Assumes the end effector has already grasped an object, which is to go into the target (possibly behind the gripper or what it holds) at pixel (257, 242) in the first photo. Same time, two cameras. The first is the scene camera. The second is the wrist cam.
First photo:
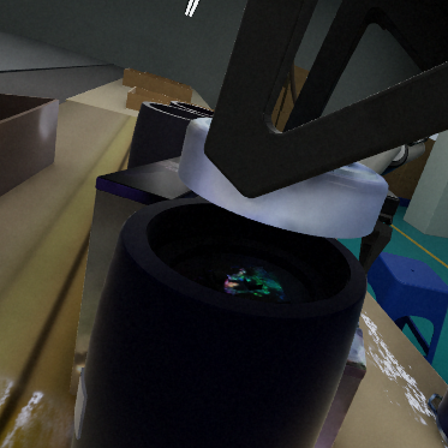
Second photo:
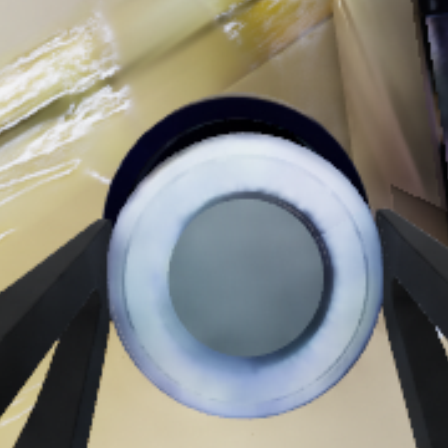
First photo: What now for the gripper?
Move the object 3.0 mm to the left and 1.9 mm nearer to the camera. Then push it straight in.
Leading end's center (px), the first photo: (282, 194)
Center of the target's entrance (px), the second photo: (236, 232)
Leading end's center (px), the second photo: (245, 258)
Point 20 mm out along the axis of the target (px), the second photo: (234, 251)
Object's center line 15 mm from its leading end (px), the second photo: (245, 278)
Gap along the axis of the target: 17.0 mm
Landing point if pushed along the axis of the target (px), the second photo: (245, 241)
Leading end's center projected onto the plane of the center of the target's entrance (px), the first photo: (267, 242)
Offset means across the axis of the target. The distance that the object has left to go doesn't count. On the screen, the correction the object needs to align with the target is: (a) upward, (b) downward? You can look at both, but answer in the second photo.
(a) upward
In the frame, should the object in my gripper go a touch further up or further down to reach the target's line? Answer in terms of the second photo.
up
